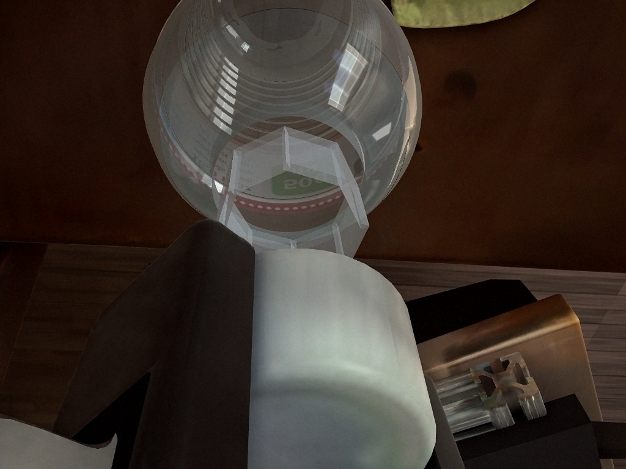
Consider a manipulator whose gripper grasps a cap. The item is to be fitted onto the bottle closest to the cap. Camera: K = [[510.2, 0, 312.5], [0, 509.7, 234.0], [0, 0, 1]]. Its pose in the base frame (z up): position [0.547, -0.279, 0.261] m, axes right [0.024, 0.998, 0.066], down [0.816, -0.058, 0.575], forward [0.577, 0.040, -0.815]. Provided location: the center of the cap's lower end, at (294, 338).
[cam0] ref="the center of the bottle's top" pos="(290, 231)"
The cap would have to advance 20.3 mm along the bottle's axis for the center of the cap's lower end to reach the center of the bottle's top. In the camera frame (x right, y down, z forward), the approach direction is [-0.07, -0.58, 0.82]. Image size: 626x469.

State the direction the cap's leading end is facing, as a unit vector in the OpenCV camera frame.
[-0.05, -0.59, 0.80]
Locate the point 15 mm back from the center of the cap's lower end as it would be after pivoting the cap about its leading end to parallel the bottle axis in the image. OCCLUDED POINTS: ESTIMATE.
(299, 443)
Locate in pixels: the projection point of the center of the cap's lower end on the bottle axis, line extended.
(295, 323)
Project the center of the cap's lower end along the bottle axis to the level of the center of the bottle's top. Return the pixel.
(289, 245)
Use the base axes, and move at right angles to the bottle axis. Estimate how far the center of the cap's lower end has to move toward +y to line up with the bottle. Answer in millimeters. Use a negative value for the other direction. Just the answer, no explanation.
0.3
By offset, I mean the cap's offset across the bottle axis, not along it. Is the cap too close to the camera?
No.
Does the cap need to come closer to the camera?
Yes.
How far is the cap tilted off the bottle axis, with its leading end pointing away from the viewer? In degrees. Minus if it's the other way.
-1
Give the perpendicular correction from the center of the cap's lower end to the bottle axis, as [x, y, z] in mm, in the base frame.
[-2.7, 0.3, 0.0]
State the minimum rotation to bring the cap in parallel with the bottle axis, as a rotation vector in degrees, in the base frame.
[-1, -1, 0]
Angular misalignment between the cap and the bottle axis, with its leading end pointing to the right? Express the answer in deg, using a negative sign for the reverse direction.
1
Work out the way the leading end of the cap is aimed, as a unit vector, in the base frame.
[-0.02, 0.02, -1.00]
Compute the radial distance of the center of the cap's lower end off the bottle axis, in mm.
2.7 mm
